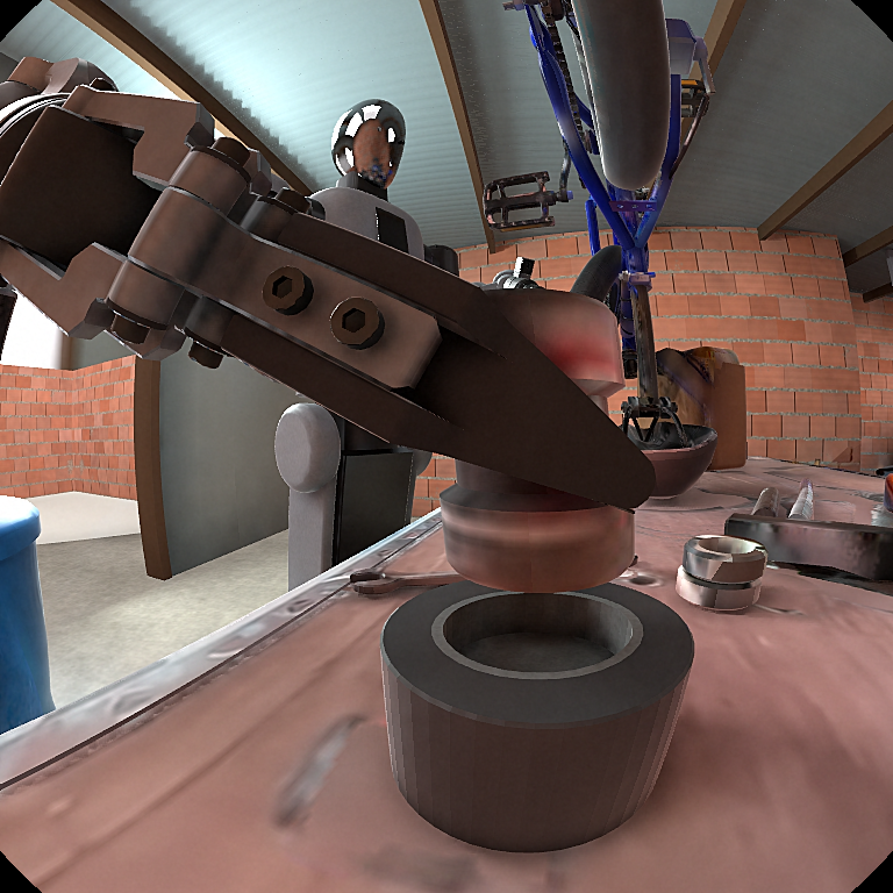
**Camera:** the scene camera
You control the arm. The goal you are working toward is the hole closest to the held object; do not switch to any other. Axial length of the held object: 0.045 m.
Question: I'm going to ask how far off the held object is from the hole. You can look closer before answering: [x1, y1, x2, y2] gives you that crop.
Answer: [240, 250, 760, 770]
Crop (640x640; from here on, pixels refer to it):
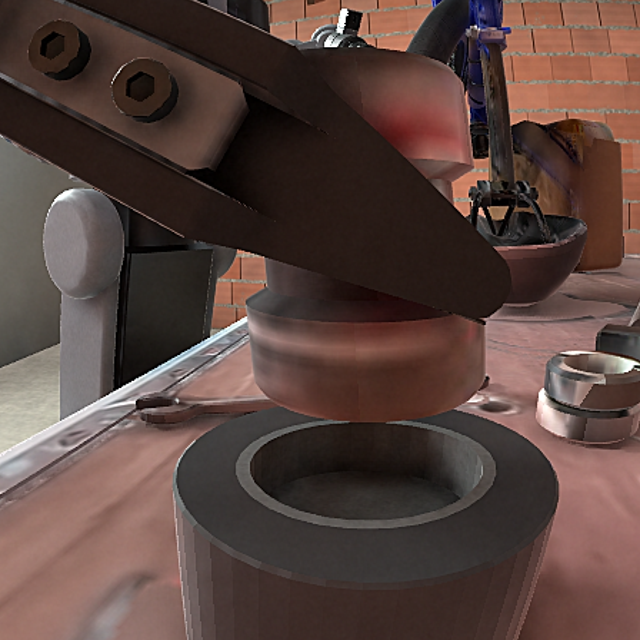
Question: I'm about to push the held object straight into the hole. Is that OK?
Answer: Yes. It's lined up and straight, so slide it straight in.
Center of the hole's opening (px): (367, 462)
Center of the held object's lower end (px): (370, 381)
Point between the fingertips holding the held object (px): (456, 290)
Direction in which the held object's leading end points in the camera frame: [0.02, 1.00, 0.06]
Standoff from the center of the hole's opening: 13.6 mm
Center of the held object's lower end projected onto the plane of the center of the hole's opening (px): (365, 461)
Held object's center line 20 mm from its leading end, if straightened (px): (373, 248)
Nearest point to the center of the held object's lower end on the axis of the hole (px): (372, 382)
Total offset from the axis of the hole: 0.4 mm
